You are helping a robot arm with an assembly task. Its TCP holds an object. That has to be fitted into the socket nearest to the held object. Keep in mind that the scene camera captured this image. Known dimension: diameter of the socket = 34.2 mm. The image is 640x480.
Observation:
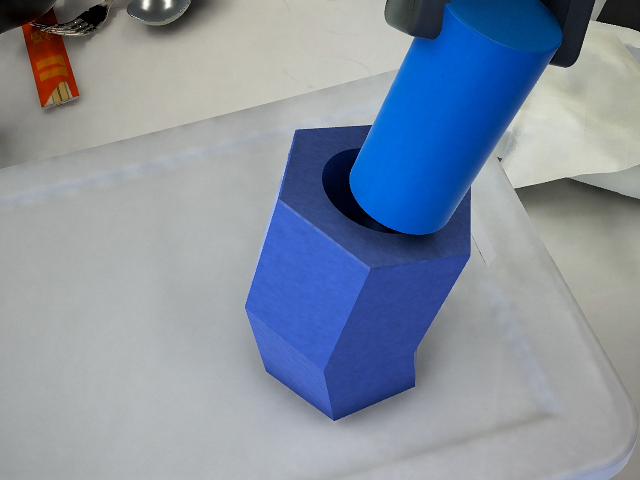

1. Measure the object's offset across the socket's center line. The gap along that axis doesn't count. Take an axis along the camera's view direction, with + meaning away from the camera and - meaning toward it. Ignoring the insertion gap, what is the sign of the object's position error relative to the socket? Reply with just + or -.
-

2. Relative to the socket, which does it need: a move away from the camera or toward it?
away

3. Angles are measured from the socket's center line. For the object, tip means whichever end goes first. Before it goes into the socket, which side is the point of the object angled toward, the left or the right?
It's angled toward the left.

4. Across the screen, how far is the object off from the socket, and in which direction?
6 mm to the right

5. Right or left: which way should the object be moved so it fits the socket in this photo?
left
